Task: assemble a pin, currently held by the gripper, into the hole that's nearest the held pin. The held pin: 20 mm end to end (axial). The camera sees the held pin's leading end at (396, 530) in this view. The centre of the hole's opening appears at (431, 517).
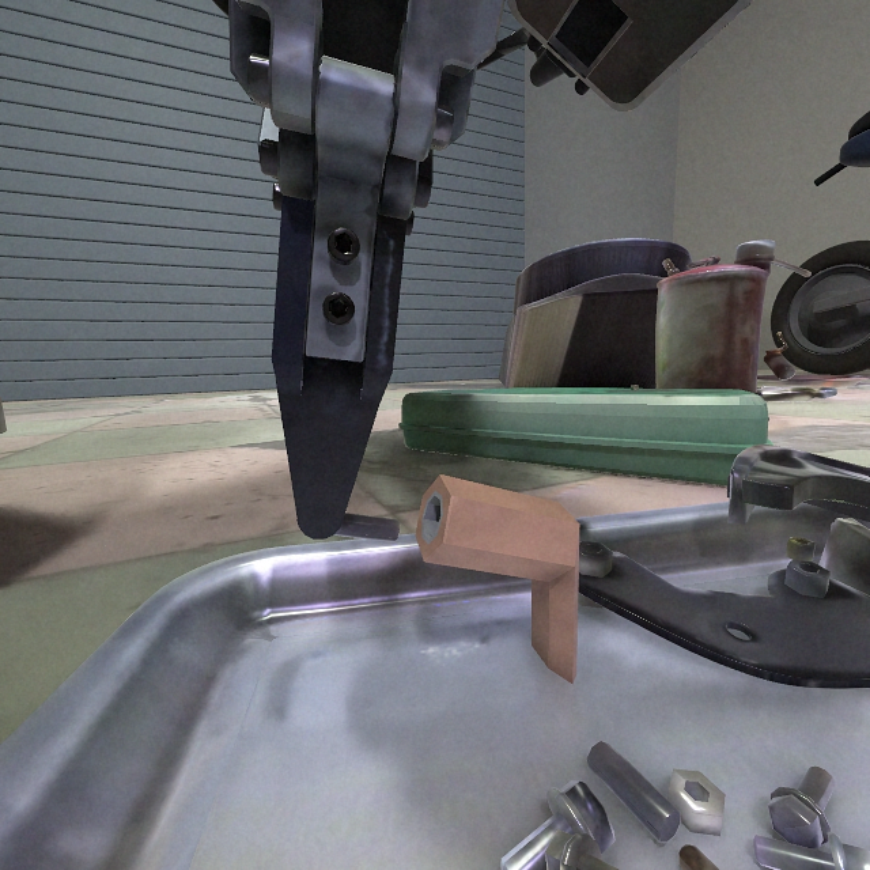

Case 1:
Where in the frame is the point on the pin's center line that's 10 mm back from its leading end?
(352, 525)

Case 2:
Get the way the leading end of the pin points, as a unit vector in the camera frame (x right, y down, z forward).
[0.90, 0.20, 0.39]

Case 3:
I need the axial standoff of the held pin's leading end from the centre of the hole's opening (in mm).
7.1 mm

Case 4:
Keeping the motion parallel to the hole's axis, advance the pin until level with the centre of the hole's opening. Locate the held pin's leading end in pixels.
(425, 536)

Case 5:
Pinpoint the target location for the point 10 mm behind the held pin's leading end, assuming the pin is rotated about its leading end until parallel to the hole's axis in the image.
(352, 522)

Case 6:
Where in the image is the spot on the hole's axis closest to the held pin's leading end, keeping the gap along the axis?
(402, 511)

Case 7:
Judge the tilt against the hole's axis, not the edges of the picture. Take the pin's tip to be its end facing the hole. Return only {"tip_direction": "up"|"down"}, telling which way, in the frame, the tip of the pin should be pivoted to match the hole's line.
{"tip_direction": "down"}

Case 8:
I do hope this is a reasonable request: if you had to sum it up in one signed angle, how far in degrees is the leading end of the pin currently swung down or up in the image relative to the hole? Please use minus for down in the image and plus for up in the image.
+3°
